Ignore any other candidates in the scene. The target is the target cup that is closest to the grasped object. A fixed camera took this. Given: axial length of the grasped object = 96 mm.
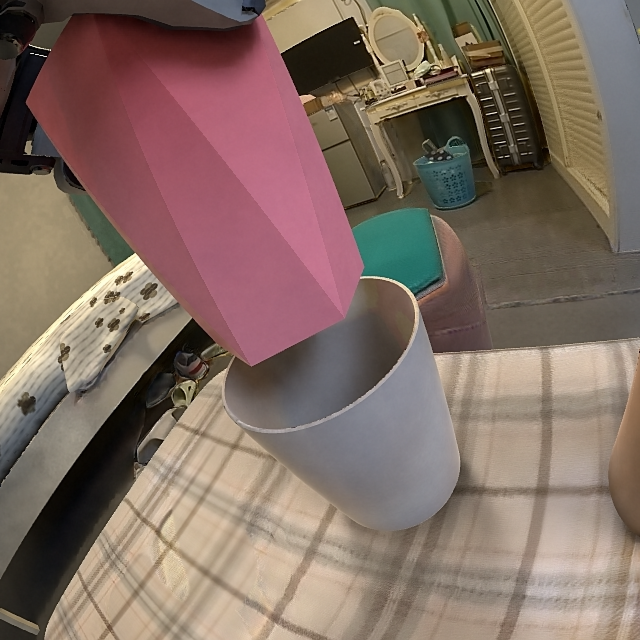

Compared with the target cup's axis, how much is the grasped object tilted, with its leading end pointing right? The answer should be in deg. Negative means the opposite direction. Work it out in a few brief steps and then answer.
Leading end at (288, 306)
50 mm back along its center line: (208, 167)
If it were straight, that would be at (205, 168)
The difference has a component of 3.6 px right
At about 3.57 px/mm, that's 3.6 / 3.57 = 1.0 mm
Its upper end leans asin(1.0 / 50) = 1° that way, so its leading end points left
Answer: -1
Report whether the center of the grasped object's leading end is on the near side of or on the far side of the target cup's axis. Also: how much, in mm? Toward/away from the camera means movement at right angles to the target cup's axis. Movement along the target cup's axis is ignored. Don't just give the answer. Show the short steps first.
Leading end at (288, 306), target cup at (311, 341)
Gap along the axis ≈ 13.5 mm
Pushed straight in, it lands at (307, 336)
Its miss has a component of 6.0 px to the far side
Scale that way ≈ 1.54 px/mm
Offset = 6.0 / 1.54 = 3.9 mm
Answer: far side, 3.9 mm
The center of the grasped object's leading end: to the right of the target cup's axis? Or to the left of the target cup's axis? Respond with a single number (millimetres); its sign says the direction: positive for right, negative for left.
-0.4
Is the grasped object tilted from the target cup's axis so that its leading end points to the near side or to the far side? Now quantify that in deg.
near side, 2°
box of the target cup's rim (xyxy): [224, 278, 416, 430]
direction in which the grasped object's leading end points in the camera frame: [0.43, 0.77, 0.47]
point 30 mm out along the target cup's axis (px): (265, 266)
